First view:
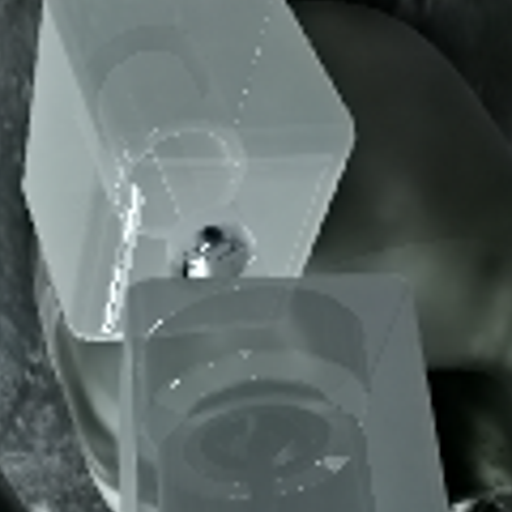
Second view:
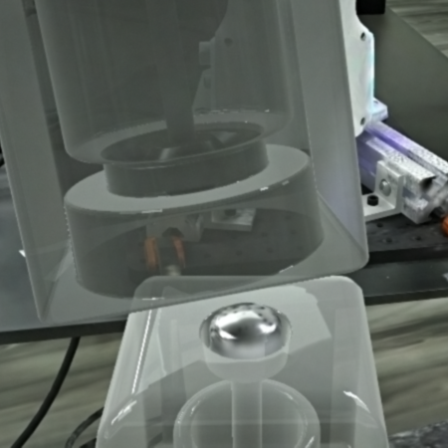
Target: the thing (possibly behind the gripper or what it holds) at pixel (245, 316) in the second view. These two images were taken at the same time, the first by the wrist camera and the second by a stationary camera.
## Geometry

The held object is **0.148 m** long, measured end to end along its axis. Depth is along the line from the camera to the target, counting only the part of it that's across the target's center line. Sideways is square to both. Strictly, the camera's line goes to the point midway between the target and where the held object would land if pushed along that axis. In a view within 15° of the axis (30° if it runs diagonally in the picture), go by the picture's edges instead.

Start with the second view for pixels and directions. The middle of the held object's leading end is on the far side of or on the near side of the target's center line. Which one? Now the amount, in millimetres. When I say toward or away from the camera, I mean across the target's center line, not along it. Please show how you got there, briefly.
The second view: leading end at [200, 247], target at [245, 316]
The first view: leading end at [249, 360], target at [218, 270]
Let g be the gap along the axis, d the offset away from the second view's camera, and s the offset to the right in the second view
s ≈ -7.4 mm
In the second view it looks 11.3 mm out along the axis: 0.81 g + 0.58 d + 0.02 s = 11.3
In the first view it looks -1.3 mm across the axis (right is positive): -0.89 d + 0.46 s = -1.3
Solving: g = 15.8 mm, d = -2.4 mm
=> 2.4 mm to the near side
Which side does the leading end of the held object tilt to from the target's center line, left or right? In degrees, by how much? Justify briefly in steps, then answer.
Leading end at [200, 247]
30 mm back along its center line: [171, 68]
If it were straight, that would be at [194, 75]
The difference has a component of 24.7 px left
At about 6.57 px/mm, that's 24.7 / 6.57 = 3.8 mm
Its back end leans asin(3.8 / 30) = 7° that way, so its leading end points right
=> 7° right
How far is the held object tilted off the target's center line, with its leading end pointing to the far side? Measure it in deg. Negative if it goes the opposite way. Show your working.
If it were straight, the held object would be seen about 59° from end-on
It's seen about 72° from end-on
Its back end leans 72 - 59 = 13° to the far side, so its leading end points to the near side
=> -13
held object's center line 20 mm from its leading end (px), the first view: [258, 454]
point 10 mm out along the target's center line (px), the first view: [235, 309]
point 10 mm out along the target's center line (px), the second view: [245, 268]
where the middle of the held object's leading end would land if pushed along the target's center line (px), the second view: [203, 326]
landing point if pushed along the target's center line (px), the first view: [223, 298]
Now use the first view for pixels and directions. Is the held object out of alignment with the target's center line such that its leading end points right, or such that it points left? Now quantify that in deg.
14° right
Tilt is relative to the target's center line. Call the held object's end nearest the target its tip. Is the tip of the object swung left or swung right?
It's swung right.
